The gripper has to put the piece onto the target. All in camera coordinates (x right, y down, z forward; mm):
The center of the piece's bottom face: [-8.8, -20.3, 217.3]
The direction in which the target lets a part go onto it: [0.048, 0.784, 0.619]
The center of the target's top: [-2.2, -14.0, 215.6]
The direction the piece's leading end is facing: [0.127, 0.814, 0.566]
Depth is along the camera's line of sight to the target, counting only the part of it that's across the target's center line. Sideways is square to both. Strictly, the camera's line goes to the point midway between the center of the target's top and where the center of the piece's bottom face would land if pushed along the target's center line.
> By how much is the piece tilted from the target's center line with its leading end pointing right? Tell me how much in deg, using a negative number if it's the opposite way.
4
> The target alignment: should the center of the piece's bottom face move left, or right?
right
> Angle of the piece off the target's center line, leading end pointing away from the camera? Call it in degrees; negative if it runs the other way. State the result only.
-4
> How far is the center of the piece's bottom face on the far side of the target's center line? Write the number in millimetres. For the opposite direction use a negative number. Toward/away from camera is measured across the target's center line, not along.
5.6
